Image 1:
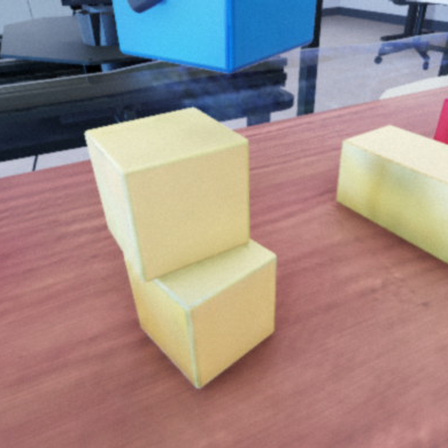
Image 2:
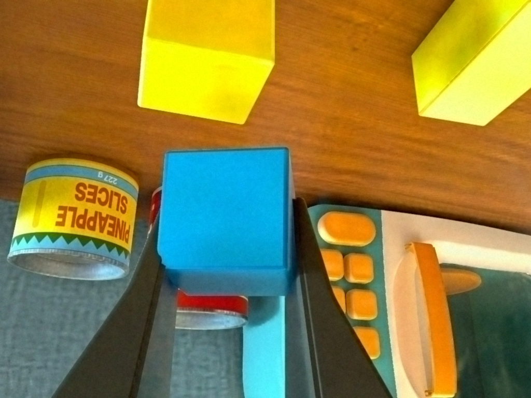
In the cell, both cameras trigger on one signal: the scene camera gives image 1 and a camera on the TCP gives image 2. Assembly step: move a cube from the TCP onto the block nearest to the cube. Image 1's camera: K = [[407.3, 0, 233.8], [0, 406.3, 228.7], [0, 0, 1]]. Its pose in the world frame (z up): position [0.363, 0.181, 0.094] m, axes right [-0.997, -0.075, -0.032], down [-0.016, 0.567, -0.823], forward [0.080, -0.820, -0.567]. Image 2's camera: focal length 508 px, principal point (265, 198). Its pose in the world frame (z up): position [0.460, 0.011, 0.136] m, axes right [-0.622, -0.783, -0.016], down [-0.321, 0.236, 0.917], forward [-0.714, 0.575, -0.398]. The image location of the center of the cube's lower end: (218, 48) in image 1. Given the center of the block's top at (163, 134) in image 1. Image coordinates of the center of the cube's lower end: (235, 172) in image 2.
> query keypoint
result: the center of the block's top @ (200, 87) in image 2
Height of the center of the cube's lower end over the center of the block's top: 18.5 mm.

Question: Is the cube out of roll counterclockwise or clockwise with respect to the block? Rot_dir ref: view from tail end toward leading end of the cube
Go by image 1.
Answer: counterclockwise
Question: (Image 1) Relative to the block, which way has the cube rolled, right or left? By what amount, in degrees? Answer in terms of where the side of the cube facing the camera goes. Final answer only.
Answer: right, 22 degrees
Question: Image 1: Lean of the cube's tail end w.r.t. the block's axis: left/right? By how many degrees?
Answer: right, 1 degree
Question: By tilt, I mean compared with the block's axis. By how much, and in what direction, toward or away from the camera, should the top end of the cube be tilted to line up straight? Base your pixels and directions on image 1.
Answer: 2° away from the camera
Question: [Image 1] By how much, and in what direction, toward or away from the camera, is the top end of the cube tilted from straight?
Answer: 2° toward the camera
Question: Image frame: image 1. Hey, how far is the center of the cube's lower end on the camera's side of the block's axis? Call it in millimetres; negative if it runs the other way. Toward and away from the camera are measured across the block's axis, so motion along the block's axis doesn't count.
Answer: 2.5
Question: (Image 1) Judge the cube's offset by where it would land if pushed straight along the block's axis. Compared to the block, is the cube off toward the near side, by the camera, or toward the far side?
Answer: Toward the near side, 2.5 mm.
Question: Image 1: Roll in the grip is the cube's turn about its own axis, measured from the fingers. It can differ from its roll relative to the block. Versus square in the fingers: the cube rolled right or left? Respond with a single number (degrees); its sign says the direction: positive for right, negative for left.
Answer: 10
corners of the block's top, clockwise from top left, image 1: (81, 129), (194, 105), (252, 138), (120, 174)
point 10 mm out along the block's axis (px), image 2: (198, 121)
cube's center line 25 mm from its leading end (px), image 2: (230, 267)
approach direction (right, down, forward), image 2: [0.02, -0.92, 0.40]
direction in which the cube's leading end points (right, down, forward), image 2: [0.02, -0.93, 0.37]
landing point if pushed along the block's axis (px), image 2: (238, 112)
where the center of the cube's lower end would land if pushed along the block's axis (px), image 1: (223, 133)
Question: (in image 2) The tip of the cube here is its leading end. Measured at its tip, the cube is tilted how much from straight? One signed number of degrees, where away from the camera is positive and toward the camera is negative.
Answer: -2°
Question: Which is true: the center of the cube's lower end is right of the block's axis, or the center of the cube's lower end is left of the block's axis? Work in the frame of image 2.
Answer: right
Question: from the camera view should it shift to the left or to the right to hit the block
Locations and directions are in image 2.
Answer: to the left
